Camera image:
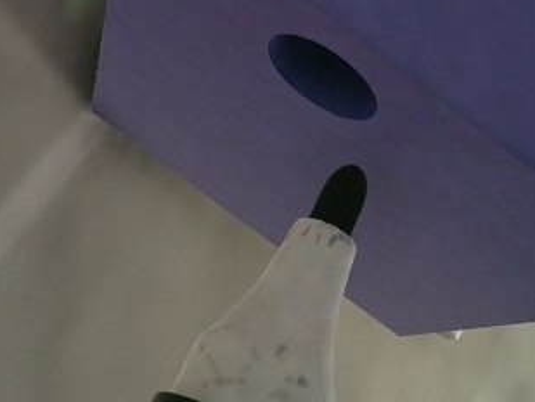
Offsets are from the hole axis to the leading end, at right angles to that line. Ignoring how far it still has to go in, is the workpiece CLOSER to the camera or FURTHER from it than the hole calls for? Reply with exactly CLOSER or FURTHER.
FURTHER
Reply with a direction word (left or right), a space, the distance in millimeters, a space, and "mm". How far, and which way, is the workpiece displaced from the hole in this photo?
right 8.0 mm
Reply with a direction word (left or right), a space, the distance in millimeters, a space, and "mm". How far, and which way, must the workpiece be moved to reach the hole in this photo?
left 8.0 mm
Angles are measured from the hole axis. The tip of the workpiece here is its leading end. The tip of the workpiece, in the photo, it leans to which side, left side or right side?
left
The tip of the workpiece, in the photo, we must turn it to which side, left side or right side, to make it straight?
right
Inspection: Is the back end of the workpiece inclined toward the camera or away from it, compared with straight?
The back end is inclined 4.2° toward the camera.
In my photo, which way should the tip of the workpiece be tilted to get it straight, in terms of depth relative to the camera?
Toward the camera
